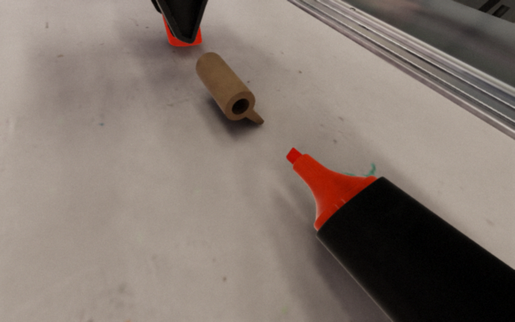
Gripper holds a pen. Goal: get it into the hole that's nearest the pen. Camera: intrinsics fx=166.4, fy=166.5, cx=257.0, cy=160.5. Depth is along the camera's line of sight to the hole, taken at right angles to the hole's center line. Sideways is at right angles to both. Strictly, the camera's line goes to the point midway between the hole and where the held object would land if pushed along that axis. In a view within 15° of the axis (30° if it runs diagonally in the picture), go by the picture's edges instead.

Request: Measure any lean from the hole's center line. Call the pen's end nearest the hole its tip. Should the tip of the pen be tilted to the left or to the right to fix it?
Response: The tip should be tilted to the right.

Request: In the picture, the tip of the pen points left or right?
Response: left

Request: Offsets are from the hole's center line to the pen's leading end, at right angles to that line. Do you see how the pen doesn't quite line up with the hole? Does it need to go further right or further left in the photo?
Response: It needs to go further left.

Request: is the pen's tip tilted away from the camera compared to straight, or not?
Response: yes
